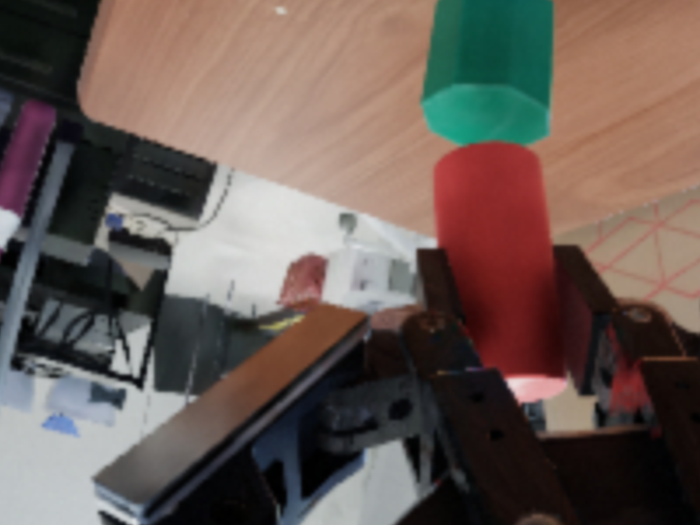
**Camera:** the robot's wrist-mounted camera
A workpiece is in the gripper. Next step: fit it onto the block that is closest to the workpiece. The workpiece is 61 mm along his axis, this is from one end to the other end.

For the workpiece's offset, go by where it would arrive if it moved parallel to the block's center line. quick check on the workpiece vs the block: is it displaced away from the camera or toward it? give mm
toward the camera, 8 mm

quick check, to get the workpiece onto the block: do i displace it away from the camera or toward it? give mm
away from the camera, 8 mm

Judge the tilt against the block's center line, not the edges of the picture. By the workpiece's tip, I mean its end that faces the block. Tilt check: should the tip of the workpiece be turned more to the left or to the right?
right

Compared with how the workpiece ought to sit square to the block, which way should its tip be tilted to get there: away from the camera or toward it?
Toward it
